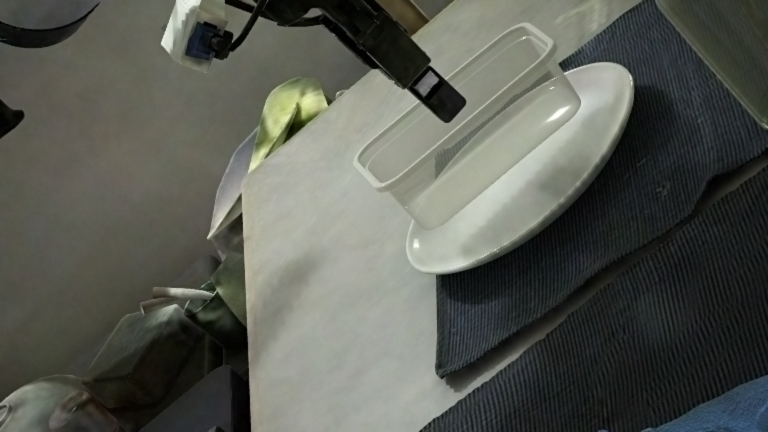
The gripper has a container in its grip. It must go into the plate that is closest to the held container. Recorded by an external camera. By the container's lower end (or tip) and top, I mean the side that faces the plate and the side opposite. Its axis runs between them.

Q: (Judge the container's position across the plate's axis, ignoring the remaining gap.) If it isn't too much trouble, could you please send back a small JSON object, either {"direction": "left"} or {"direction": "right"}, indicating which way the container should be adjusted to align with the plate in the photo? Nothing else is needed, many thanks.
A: {"direction": "right"}

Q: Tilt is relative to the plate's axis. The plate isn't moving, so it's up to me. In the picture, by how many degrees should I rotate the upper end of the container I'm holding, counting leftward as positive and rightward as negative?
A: 5°

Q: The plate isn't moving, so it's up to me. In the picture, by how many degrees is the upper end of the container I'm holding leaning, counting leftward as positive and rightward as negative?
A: -5°

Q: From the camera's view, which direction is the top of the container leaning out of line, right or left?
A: Right
